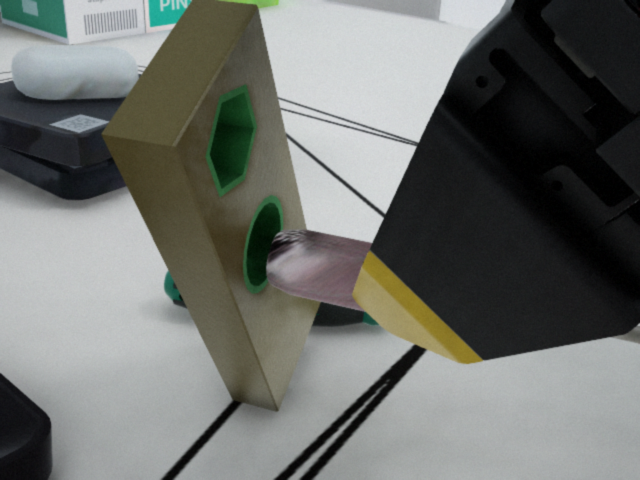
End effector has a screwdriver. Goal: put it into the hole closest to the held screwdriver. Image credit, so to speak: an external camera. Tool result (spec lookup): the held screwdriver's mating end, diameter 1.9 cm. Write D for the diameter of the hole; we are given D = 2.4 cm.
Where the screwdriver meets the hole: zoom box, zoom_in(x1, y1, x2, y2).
zoom_in(230, 180, 430, 380)
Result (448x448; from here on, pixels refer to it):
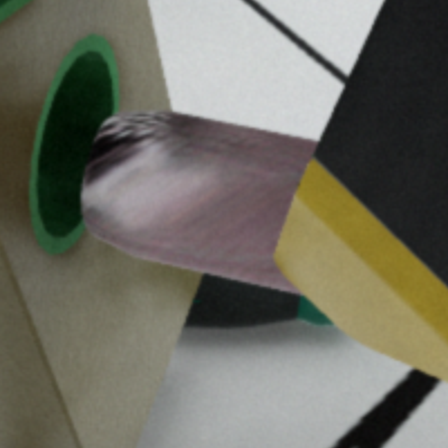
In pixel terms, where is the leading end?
(94, 171)
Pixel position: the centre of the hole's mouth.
(76, 144)
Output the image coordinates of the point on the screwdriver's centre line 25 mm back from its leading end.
(281, 210)
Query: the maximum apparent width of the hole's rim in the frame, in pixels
190 px
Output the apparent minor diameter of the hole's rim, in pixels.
67 px
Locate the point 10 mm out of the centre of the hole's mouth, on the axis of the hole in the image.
(150, 159)
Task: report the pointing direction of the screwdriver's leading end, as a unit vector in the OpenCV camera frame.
[-0.95, -0.19, 0.25]
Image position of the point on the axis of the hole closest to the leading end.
(88, 147)
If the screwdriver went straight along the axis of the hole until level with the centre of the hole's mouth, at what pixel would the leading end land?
(83, 169)
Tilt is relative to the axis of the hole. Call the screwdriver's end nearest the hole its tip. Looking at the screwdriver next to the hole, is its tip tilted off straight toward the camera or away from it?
Its tip is tilted off toward the camera.
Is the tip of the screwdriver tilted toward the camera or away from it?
toward
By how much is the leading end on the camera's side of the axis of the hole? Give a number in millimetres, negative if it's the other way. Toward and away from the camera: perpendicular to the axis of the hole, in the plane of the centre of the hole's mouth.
-4.3
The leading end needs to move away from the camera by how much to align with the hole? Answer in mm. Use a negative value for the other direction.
-4.3
